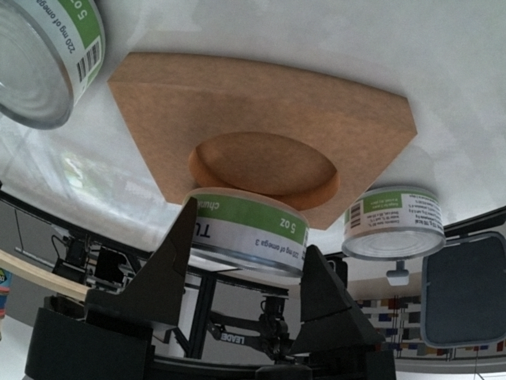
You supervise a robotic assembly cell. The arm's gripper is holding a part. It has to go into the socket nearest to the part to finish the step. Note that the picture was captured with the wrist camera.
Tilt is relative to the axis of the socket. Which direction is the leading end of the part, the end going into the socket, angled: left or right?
right

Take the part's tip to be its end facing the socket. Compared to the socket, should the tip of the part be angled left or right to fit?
Left.

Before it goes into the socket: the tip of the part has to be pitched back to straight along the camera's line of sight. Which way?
Away from the lens

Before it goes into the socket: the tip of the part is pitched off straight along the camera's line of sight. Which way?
Toward the lens

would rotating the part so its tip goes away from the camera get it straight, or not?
yes

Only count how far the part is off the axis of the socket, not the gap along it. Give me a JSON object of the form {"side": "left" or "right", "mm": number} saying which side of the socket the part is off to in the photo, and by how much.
{"side": "left", "mm": 5.9}

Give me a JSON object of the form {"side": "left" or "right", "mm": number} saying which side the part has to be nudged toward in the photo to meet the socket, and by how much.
{"side": "right", "mm": 5.9}

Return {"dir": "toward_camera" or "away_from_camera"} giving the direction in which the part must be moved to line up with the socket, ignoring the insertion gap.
{"dir": "toward_camera"}
